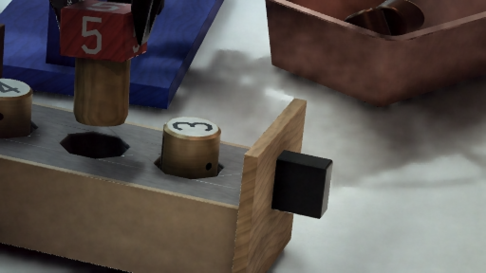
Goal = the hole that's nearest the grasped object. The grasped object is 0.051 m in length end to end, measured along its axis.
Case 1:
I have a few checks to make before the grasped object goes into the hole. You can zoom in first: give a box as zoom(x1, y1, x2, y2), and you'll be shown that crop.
zoom(0, 0, 220, 220)
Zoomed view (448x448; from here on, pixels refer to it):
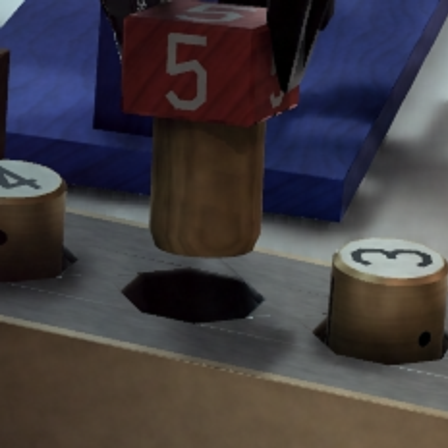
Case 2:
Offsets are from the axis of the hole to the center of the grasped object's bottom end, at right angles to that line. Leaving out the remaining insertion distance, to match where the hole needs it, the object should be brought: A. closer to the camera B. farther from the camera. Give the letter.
A
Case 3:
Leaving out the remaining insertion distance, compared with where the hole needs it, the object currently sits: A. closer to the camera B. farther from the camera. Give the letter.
B
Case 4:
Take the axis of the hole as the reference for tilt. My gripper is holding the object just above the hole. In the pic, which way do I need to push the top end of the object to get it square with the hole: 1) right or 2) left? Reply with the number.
1
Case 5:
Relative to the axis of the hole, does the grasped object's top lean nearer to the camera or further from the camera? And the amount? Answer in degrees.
10° further
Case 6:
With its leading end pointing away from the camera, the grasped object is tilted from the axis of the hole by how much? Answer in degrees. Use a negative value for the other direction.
-10
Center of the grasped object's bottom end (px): [204, 247]
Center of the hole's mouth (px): [192, 295]
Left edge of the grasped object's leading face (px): [152, 245]
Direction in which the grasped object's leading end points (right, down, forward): [-0.06, 0.97, 0.22]
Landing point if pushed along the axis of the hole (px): [200, 293]
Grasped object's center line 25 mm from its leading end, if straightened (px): [212, 138]
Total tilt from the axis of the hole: 10°
